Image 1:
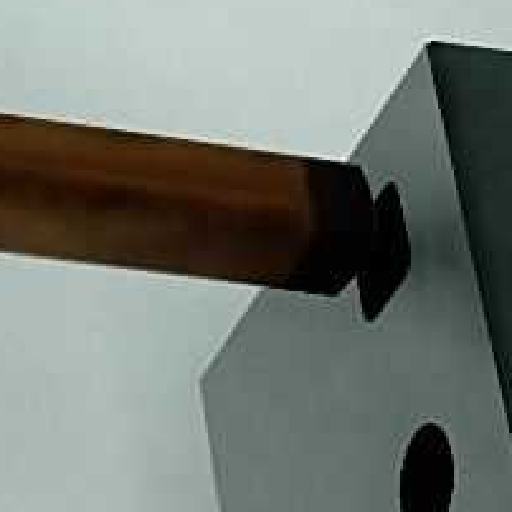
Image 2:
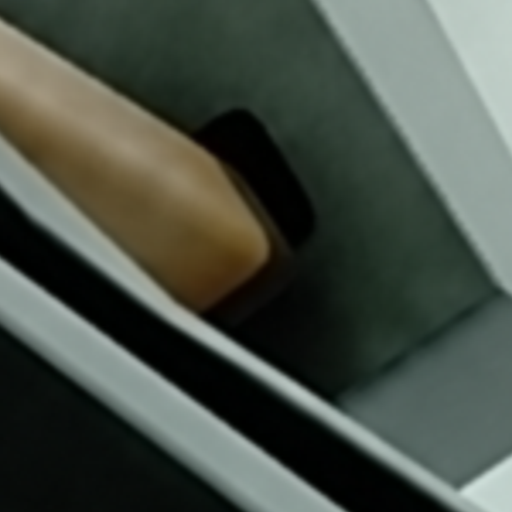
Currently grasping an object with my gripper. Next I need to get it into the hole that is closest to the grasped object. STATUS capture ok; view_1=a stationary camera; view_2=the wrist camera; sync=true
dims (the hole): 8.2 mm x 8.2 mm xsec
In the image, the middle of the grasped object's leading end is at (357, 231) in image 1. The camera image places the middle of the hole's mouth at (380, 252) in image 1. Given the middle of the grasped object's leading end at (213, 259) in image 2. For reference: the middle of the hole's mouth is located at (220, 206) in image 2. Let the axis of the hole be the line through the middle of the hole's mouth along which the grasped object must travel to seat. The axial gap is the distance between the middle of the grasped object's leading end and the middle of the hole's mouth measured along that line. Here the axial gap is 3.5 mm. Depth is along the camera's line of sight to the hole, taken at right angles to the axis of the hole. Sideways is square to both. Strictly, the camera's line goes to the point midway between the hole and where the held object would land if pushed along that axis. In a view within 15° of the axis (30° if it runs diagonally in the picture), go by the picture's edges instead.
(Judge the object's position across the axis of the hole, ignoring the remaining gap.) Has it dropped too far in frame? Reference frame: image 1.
No

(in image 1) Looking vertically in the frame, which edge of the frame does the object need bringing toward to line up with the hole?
The bottom edge

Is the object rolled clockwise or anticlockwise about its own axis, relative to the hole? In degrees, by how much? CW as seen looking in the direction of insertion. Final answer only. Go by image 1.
anticlockwise, 2 degrees

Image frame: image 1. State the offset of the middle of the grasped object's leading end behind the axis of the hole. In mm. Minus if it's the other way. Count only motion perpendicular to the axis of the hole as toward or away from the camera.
-3.4
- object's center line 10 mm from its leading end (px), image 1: (226, 213)
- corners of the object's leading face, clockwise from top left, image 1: (370, 156), (389, 242), (344, 306), (327, 221)
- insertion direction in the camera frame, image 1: [0.95, 0.09, 0.30]
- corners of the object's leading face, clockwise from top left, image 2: (115, 244), (233, 156), (313, 275), (193, 364)
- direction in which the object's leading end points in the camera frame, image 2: [0.43, 0.31, 0.85]
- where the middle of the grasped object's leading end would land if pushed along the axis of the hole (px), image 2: (237, 273)
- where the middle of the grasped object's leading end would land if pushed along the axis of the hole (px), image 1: (402, 236)

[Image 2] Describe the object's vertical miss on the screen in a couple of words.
Too far down
